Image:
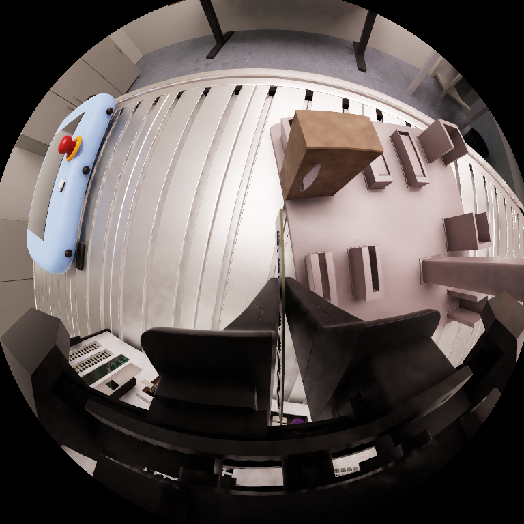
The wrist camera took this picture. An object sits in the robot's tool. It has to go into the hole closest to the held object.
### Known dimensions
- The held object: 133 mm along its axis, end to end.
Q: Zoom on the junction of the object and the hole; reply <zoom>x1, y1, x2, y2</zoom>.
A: <zoom>60, 110, 370, 420</zoom>
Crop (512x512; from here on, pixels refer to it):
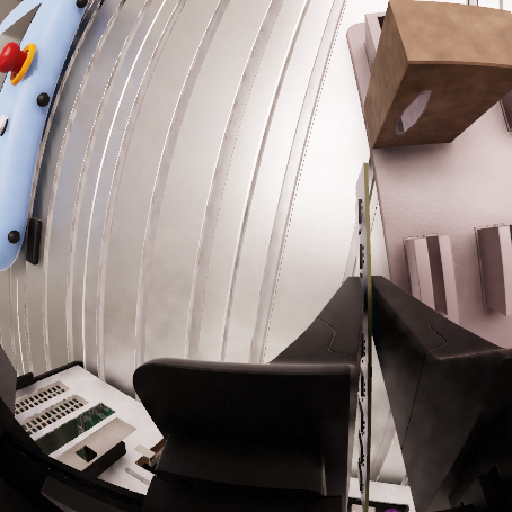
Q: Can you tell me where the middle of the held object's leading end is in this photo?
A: [360, 175]
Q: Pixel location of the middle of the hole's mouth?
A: [411, 115]
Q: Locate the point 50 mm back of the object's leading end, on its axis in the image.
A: [364, 317]
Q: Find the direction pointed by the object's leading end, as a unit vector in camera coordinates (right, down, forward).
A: [-0.02, -1.00, 0.03]
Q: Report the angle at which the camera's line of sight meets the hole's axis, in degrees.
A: 68.5°
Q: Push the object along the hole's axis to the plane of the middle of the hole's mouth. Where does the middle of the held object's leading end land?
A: [352, 128]
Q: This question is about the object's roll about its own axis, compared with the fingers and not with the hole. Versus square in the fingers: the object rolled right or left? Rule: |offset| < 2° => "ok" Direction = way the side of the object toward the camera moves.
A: ok
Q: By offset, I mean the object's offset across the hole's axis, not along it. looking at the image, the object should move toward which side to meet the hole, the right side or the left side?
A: the right side
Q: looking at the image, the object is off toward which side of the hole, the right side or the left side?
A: the left side
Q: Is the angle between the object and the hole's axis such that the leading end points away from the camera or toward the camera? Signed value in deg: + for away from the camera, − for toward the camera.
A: 4.2
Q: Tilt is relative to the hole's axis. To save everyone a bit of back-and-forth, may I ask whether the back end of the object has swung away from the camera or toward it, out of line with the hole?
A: Toward
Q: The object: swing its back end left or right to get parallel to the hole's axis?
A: right
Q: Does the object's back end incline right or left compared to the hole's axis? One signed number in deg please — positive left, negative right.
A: 6.4
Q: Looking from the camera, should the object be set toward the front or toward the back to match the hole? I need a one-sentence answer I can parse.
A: It should be set toward the front.
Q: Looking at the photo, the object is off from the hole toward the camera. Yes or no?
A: No
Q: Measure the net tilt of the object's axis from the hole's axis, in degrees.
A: 7.6°
